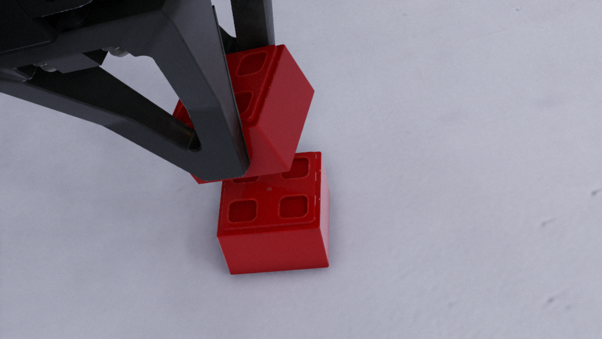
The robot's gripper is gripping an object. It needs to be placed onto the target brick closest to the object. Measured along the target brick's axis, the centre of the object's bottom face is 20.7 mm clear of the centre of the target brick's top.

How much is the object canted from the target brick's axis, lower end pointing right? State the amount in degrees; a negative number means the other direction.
16.4
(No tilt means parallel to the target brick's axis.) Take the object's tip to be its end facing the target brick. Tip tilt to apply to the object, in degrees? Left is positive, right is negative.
+16.4°
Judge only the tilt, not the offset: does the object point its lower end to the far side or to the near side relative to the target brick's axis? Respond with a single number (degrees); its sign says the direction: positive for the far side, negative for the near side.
-6.3
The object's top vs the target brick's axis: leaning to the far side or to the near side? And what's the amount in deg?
far side, 6.3°
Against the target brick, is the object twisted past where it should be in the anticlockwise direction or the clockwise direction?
clockwise
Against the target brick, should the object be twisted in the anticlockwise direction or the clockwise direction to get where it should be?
anticlockwise
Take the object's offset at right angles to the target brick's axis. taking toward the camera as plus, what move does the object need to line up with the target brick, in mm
+1.7 mm
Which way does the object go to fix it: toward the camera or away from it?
Toward the camera, 1.7 mm.
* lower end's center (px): [256, 137]
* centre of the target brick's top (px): [268, 188]
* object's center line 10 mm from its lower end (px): [239, 114]
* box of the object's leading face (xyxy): [197, 89, 315, 184]
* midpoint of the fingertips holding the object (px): [244, 125]
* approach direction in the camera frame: [0.16, 0.67, 0.73]
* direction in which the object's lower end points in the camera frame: [0.45, 0.63, 0.63]
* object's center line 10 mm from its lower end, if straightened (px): [249, 112]
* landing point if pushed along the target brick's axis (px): [269, 184]
